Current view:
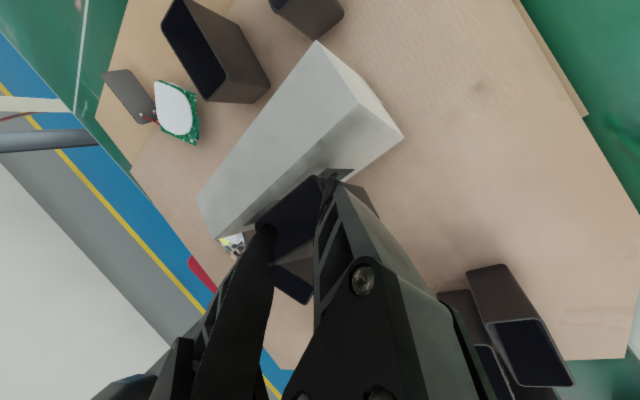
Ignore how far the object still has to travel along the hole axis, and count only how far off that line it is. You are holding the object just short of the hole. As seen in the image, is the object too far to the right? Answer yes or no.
Yes
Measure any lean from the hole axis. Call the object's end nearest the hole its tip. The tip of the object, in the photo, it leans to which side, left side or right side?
right
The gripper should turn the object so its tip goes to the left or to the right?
So the tip goes to the left.
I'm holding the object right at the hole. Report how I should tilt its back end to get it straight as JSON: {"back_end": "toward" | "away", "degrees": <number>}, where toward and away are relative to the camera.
{"back_end": "away", "degrees": 9}
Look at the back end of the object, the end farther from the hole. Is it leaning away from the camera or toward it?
Toward it
